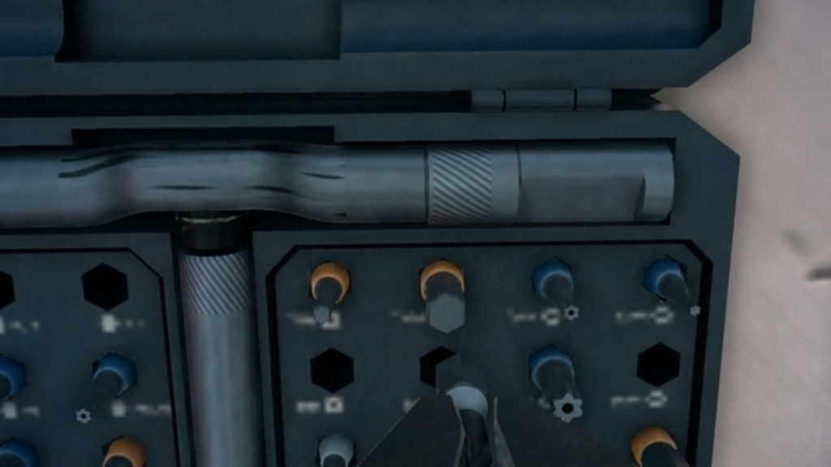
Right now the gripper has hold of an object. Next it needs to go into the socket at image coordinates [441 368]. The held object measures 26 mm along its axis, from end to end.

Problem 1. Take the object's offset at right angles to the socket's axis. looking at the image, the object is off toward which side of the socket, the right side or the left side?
the right side
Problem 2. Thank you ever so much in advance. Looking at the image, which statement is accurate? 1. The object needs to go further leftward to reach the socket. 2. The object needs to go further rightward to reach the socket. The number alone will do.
1
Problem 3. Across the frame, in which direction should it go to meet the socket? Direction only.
left
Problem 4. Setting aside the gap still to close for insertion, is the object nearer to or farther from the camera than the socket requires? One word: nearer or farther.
nearer
